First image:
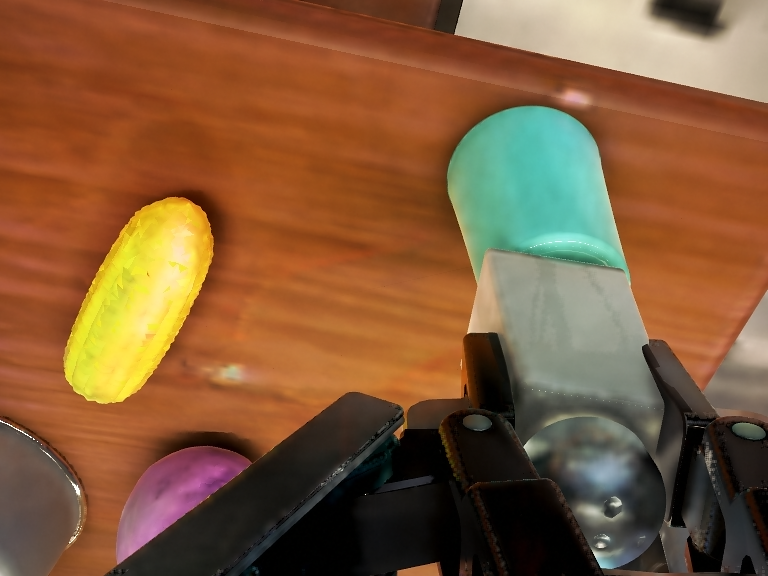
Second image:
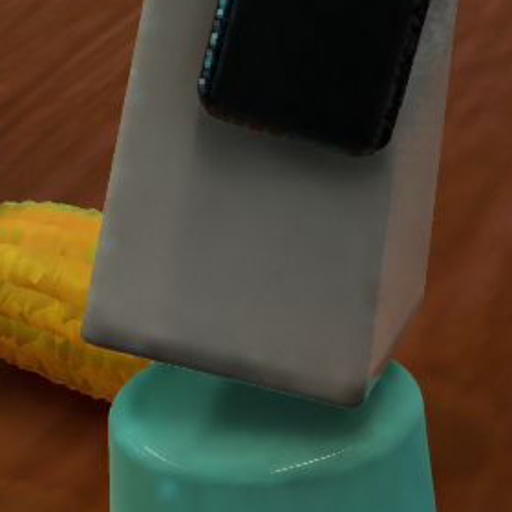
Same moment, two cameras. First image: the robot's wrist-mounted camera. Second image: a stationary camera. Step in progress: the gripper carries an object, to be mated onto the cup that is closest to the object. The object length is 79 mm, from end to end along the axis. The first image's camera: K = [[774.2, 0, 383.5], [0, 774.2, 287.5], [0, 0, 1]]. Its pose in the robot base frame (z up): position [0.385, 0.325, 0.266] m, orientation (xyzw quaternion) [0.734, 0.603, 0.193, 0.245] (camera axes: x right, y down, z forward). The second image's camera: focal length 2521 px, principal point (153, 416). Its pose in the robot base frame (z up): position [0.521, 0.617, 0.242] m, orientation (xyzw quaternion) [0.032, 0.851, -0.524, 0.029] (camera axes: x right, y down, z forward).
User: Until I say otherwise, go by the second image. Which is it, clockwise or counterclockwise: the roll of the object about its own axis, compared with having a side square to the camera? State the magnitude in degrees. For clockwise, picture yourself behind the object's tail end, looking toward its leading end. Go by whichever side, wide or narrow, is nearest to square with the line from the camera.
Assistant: clockwise, 12 degrees
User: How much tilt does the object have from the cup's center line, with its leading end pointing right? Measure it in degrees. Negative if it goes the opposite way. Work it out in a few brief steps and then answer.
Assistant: Leading end at (255, 326)
20 mm back along its center line: (278, 174)
If it were straight, that would be at (244, 174)
The difference has a component of 34.0 px right
At about 8.44 px/mm, that's 34.0 / 8.44 = 4.0 mm
Its tail end leans asin(4.0 / 20) = 12° that way, so its leading end points left
So: -12
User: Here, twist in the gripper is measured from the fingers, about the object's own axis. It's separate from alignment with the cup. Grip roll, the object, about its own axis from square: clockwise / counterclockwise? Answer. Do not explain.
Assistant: clockwise
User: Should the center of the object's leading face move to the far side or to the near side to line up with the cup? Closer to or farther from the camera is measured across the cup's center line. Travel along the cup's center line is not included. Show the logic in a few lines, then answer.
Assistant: The second image: leading end at (255, 326), cup at (263, 394)
The first image: leading end at (539, 318), cup at (557, 299)
Let g be the gap along the axis, d the offset away from the second image's camera, and s the offset to the right in the second image
s ≈ -0.4 mm
In the second image it looks 8.3 mm out along the axis: 0.9 g + 0.45 d = 8.3
In the first image it looks -5.6 mm across the axis (right is positive): -0.98 d + 0.17 s = -5.6
Solving: g = 6.4 mm, d = 5.6 mm
So: near side
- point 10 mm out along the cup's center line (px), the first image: (564, 323)
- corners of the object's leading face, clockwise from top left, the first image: (485, 245), (625, 267), (589, 386), (459, 366)
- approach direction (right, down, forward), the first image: [0.01, -0.59, 0.81]
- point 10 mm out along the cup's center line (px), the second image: (258, 319)
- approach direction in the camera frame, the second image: [0.08, 0.89, 0.45]
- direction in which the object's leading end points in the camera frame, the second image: [-0.12, 0.89, 0.44]
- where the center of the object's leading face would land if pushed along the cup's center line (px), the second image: (259, 374)
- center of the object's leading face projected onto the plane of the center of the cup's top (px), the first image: (535, 302)
